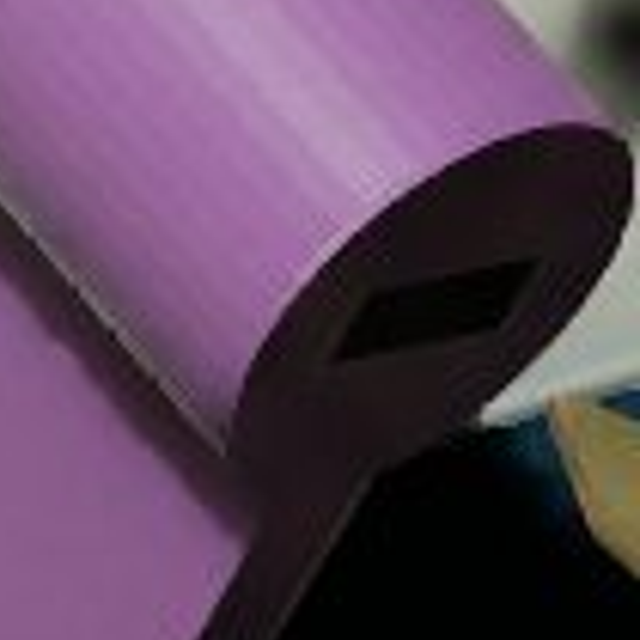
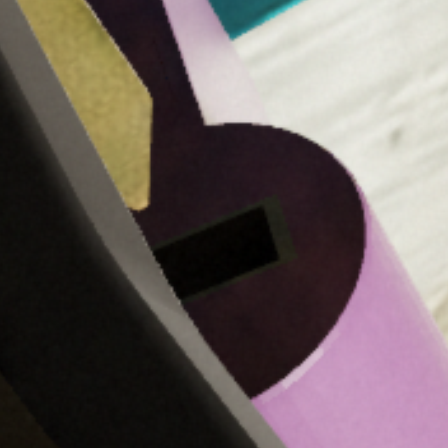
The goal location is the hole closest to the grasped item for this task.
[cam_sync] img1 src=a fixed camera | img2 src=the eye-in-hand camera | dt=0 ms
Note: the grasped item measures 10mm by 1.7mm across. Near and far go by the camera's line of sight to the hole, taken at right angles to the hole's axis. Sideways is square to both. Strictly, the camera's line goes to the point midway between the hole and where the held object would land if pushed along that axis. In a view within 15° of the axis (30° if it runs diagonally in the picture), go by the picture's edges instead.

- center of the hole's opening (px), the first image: [434, 310]
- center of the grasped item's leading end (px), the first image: [554, 404]
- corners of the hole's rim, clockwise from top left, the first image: [369, 291], [541, 255], [498, 328], [326, 365]
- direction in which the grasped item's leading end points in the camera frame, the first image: [-0.59, -0.59, 0.54]
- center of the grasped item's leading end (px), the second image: [139, 199]
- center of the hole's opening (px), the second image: [185, 267]
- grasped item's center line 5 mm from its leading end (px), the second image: [111, 161]
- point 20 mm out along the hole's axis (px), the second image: [73, 90]
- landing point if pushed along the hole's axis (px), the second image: [193, 285]
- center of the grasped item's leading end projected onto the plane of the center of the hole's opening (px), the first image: [446, 284]

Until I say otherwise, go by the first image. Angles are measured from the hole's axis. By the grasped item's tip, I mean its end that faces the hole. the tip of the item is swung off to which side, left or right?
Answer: left

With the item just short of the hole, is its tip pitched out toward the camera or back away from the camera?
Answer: Back away from the camera

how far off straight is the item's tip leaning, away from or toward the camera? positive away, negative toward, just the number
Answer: +3°

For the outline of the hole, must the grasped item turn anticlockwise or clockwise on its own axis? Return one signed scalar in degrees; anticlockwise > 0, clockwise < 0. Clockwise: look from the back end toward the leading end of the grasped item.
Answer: -11

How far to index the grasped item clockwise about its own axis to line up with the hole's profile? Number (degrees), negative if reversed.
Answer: 11

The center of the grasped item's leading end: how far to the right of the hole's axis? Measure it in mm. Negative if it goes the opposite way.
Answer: 1

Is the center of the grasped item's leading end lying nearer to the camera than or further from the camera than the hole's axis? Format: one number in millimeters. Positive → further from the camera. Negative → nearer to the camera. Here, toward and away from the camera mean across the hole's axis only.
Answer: -1
